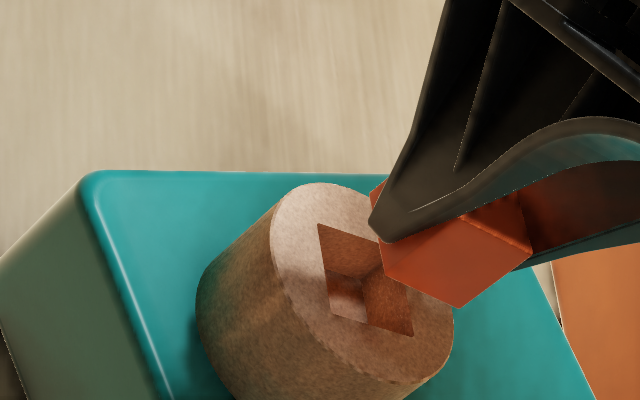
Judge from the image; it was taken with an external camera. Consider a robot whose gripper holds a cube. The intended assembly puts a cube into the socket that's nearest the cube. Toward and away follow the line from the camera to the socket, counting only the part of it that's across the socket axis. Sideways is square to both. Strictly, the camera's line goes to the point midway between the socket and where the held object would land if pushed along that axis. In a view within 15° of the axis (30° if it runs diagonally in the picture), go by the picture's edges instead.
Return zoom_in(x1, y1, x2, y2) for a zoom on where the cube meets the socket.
zoom_in(200, 130, 460, 390)
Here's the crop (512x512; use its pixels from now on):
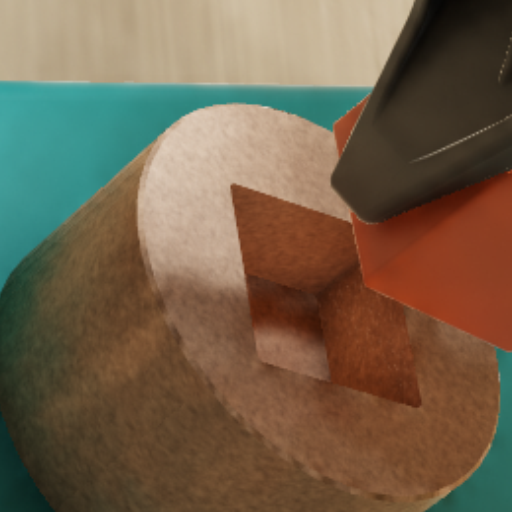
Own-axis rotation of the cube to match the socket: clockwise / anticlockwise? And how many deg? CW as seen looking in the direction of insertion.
3° anticlockwise
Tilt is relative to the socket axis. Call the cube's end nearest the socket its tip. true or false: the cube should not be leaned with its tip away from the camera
false
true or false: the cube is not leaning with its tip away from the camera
true
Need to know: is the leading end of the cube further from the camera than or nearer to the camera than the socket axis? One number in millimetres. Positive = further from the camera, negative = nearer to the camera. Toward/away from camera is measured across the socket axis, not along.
4.8
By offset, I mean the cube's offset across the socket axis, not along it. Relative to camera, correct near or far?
Near
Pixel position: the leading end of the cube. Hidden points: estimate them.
(419, 240)
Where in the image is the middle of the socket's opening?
(326, 295)
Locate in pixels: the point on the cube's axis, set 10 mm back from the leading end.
(468, 202)
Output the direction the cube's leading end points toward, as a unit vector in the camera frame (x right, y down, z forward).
[-0.66, 0.55, 0.51]
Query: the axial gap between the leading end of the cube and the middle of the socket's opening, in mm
15.5
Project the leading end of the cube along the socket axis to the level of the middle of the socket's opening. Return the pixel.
(351, 295)
